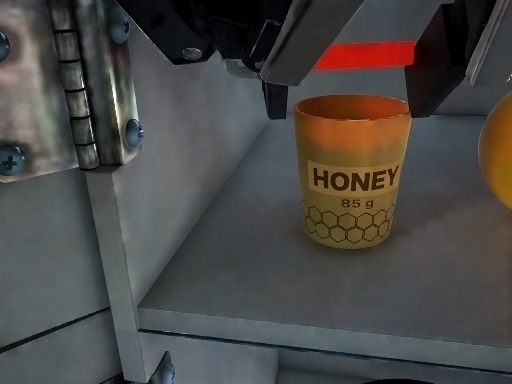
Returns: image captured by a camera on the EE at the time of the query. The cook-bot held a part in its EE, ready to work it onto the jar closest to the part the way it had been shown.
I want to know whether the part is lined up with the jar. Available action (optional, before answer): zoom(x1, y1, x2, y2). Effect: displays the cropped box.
zoom(210, 0, 490, 280)
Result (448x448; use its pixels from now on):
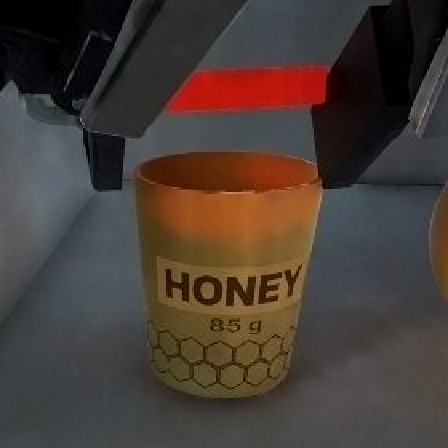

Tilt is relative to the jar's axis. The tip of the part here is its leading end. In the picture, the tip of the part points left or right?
right

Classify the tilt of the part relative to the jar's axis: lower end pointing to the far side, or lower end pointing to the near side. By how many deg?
6° to the near side

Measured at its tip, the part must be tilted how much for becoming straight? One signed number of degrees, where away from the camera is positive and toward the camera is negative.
+6°

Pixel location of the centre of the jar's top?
[227, 169]

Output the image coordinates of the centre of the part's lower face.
[213, 106]

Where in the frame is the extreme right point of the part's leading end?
[327, 102]

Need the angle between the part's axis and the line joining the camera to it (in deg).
88

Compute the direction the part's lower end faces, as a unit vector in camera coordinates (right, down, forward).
[0.04, 0.96, 0.29]

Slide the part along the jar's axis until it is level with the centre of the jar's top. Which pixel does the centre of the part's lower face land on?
[210, 169]
